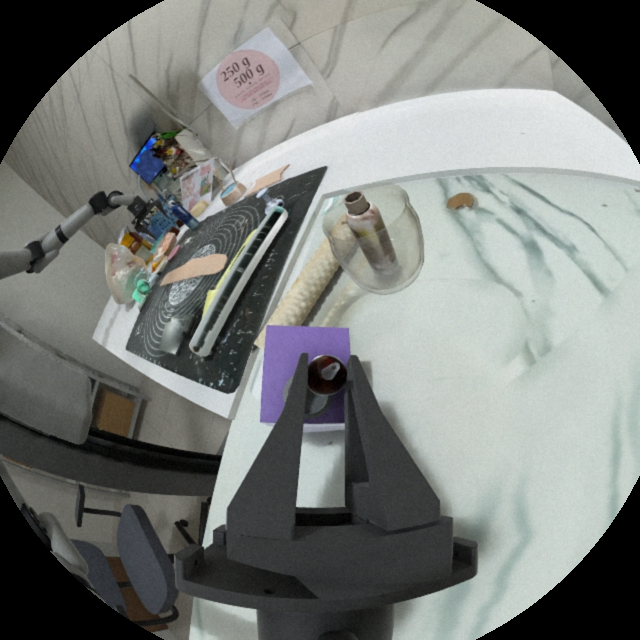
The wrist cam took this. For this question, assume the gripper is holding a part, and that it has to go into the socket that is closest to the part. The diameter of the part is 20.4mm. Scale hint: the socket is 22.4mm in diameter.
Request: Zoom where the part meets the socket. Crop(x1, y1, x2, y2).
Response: crop(260, 340, 380, 460)
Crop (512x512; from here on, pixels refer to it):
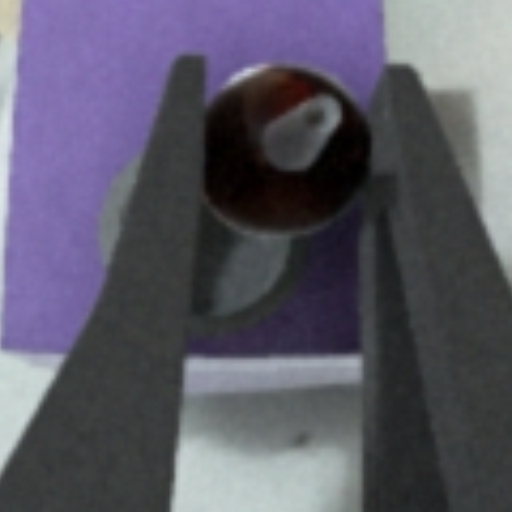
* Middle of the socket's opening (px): (204, 232)
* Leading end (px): (272, 160)
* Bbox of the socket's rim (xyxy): [118, 151, 290, 316]
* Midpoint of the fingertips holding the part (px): (290, 79)
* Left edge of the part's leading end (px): (192, 157)
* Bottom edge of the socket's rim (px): (203, 317)
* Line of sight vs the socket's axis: 10.8°
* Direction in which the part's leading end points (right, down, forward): [-0.09, 0.33, 0.94]
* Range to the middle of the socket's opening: 13.8 cm
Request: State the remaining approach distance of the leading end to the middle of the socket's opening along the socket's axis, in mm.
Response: Can't tell exactly when looking along the axis: probably 0 to 10 mm. A look from the side would help.
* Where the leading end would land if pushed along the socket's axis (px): (267, 170)
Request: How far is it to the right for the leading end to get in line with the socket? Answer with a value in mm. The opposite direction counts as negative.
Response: -8
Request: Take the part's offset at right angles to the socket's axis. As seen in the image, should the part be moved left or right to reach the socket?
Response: Left
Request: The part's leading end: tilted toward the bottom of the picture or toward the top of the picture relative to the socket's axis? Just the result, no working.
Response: Up
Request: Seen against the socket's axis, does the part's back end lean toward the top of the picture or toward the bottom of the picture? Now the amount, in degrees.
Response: Down, 8.7°
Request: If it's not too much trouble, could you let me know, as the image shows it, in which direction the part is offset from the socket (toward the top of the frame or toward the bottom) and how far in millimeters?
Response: Toward the top of the frame, 9 mm
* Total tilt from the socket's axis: 8.7°
